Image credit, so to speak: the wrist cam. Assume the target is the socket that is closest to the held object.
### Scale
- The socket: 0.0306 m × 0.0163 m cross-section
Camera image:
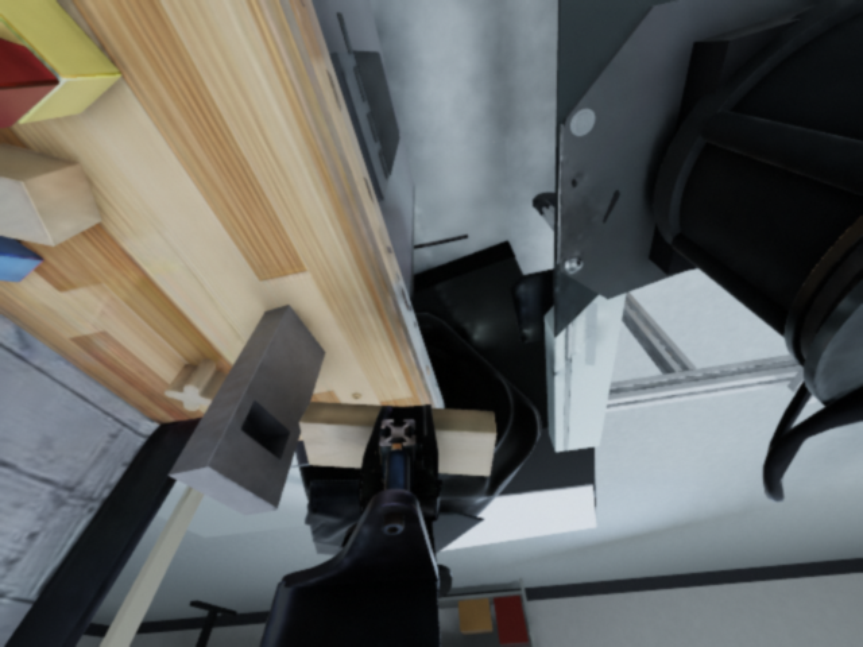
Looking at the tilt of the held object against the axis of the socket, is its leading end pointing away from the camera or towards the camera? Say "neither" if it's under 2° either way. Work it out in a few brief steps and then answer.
If it were straight, the held object would be seen about 57° from end-on
It's seen about 67° from end-on
Its tail end leans 67 - 57 = 10° away from the camera, so its leading end points towards the camera
Answer: Towards
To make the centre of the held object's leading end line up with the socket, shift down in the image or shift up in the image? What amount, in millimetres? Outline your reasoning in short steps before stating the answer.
Leading end at (309, 433), socket at (267, 430)
Gap along the axis ≈ 21.3 mm
Pushed straight in, it lands at (271, 441)
Its miss has a component of 11.4 px down in the image
Scale that way ≈ 2.06 px/mm
Offset = 11.4 / 2.06 = 5.5 mm
Answer: 5.5 mm up
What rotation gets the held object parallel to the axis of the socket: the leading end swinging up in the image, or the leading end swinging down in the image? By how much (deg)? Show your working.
Leading end at (309, 433)
50 mm back along its center line: (409, 441)
If it were straight, that would be at (404, 412)
The difference has a component of 29.8 px down in the image
At about 2.2 px/mm, that's 29.8 / 2.2 = 13.5 mm
Its tail end leans asin(13.5 / 50) = 16° that way, so its leading end points up in the image
Answer: 16° down
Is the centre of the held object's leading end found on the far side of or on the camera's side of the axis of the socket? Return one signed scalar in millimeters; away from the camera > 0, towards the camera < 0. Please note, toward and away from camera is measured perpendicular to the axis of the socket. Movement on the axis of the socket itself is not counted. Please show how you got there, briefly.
Leading end at (309, 433), socket at (267, 430)
Gap along the axis ≈ 21.3 mm
Pushed straight in, it lands at (271, 441)
Its miss has a component of 3.1 px away from the camera
Scale that way ≈ 1.43 px/mm
Offset = 3.1 / 1.43 = 2.2 mm
Answer: 2.2
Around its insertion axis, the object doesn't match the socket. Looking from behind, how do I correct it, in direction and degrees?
Counter-clockwise by 13°
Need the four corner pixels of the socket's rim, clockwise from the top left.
(254, 399), (290, 431), (280, 460), (240, 429)
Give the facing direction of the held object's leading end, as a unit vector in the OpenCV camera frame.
[-1.00, -0.05, 0.07]
